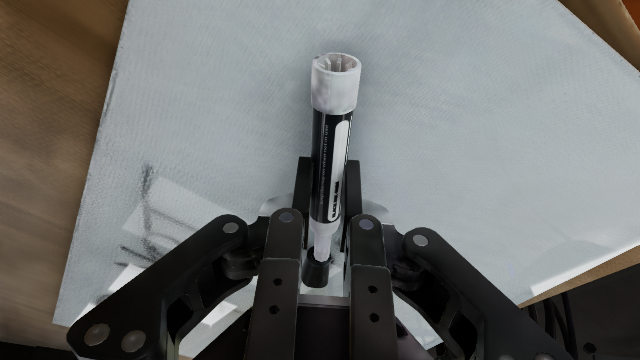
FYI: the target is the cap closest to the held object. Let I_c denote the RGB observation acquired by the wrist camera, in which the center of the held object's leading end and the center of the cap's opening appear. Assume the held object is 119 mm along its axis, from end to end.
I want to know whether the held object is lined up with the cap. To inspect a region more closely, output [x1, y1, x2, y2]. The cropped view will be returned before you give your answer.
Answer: [260, 210, 360, 310]
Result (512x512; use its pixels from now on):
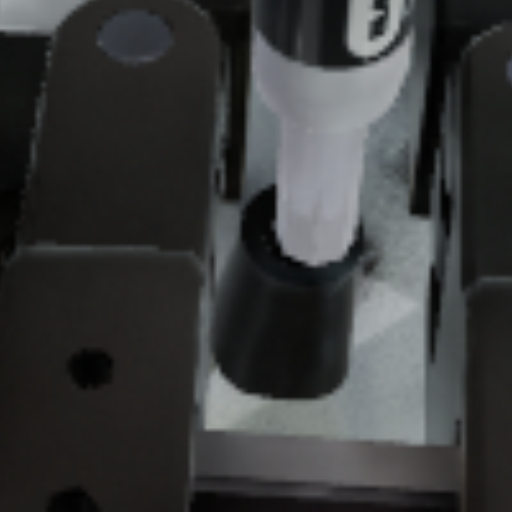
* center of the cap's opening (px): [302, 231]
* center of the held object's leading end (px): [315, 232]
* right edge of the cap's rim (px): [343, 242]
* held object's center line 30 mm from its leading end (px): [328, 60]
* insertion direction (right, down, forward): [-0.15, 0.72, 0.68]
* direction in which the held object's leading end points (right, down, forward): [-0.04, 0.73, 0.68]
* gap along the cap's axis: 10 mm
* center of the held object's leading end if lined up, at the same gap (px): [315, 181]
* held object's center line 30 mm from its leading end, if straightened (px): [358, 63]
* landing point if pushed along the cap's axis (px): [302, 282]
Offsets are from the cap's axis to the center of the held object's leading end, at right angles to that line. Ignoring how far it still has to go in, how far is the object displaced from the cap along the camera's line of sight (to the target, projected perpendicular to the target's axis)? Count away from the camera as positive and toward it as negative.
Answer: -7 mm
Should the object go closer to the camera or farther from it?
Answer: Farther
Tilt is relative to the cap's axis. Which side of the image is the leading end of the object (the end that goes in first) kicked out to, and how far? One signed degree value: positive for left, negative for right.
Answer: -6°
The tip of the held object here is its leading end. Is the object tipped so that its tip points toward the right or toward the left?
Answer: Its tip points toward the right.
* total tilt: 6°
